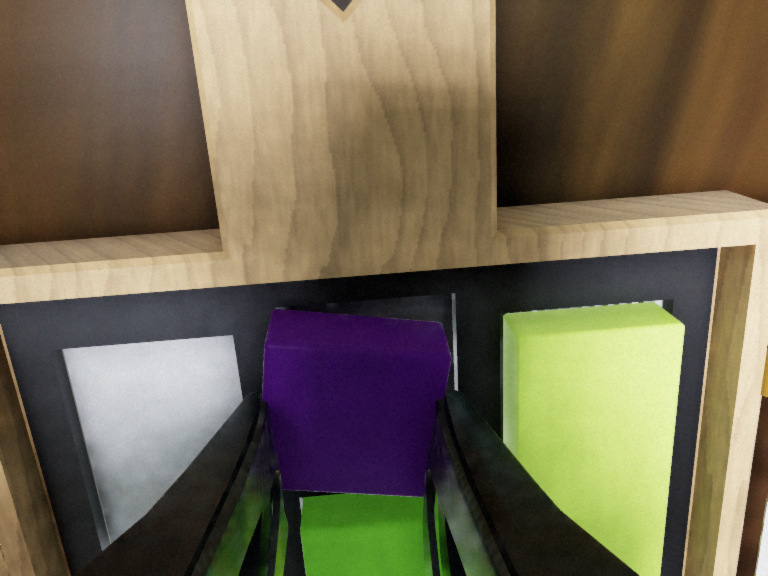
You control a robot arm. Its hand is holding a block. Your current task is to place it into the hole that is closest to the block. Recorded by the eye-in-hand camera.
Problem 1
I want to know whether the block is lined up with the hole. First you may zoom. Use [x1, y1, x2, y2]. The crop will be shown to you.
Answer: [120, 100, 530, 510]
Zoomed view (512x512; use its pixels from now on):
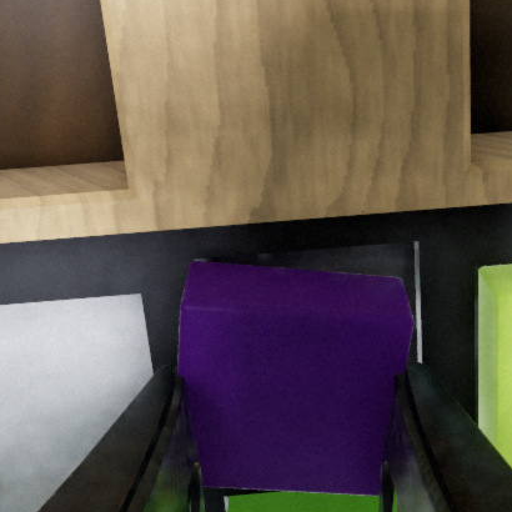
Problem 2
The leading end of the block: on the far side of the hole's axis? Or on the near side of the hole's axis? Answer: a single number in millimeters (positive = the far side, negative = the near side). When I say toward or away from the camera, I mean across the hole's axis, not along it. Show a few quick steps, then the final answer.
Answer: Leading end at (287, 356), hole at (314, 351)
Gap along the axis ≈ 2.2 mm
Pushed straight in, it lands at (287, 348)
Its miss has a component of 4.1 px to the near side
Scale that way ≈ 6.57 px/mm
Offset = 4.1 / 6.57 = 0.6 mm
Answer: -0.6
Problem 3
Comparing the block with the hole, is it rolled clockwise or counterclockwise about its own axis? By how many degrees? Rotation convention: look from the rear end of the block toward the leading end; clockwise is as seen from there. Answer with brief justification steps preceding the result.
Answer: Across its leading end, its midline runs from (185, 349) to (387, 363)
Matched to the hole, that would run from (186, 364) to (388, 348)
So it's rolled about 10° clockwise
Answer: clockwise, 10°
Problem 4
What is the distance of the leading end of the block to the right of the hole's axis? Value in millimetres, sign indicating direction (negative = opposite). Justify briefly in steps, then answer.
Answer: Leading end at (287, 356), hole at (314, 351)
Gap along the axis ≈ 2.2 mm
Pushed straight in, it lands at (287, 348)
Its miss has a component of 26.6 px left
Scale that way ≈ 7.31 px/mm
Offset = 26.6 / 7.31 = 3.6 mm
Answer: -3.6
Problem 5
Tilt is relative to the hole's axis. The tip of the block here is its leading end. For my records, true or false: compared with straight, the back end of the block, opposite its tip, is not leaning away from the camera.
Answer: False
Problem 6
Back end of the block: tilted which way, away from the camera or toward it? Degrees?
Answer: Away from the camera, 6°
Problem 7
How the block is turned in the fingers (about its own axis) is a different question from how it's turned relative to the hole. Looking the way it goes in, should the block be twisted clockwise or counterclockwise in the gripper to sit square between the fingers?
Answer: It should be twisted counterclockwise in the gripper.
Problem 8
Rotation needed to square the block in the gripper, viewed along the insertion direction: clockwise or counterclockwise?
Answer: Counterclockwise
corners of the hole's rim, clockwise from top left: (192, 258), (419, 240), (425, 435), (217, 453)
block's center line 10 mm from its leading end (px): (288, 402)
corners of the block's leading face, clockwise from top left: (190, 258), (403, 275), (373, 442), (181, 430)
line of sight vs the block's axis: 34°
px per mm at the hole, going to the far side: 6.6
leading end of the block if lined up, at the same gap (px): (315, 358)
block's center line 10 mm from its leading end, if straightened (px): (288, 394)
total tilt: 7°
